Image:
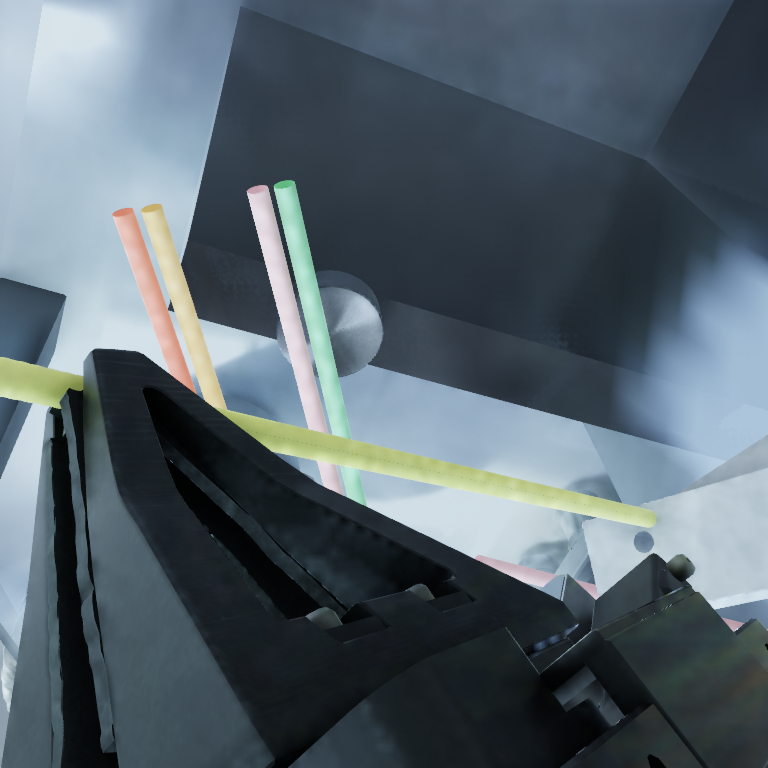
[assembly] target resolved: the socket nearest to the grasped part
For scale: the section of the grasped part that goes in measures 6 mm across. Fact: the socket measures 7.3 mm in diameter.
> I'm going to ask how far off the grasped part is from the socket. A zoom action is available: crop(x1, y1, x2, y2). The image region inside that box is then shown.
crop(600, 450, 710, 560)
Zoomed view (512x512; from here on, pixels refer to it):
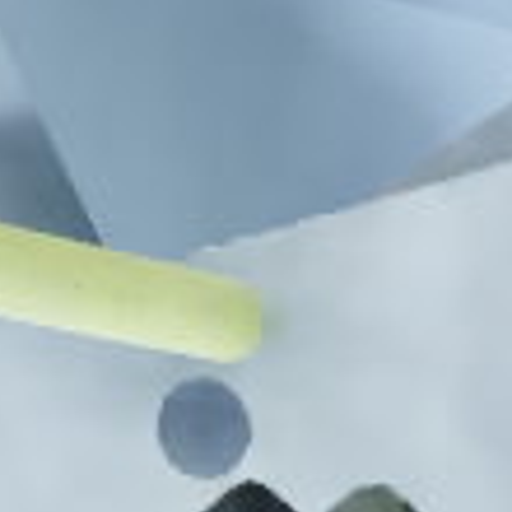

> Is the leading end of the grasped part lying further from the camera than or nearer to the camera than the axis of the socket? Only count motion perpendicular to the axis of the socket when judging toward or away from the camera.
nearer

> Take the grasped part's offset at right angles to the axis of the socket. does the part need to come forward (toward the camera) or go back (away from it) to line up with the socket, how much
back, 3 mm

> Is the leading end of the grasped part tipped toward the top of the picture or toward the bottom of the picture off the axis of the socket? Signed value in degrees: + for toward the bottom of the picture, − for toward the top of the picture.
+1

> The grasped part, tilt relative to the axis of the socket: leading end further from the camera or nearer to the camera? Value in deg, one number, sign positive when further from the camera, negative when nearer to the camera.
0

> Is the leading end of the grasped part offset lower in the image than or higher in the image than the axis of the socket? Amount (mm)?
8 mm higher

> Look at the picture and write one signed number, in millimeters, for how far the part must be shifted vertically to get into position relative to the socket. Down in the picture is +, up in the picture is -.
+8 mm
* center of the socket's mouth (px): [203, 428]
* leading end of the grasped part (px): [223, 319]
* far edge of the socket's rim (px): [156, 420]
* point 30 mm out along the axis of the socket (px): [2, 401]
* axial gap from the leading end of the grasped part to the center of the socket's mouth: 4 mm
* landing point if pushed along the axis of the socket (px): [250, 324]
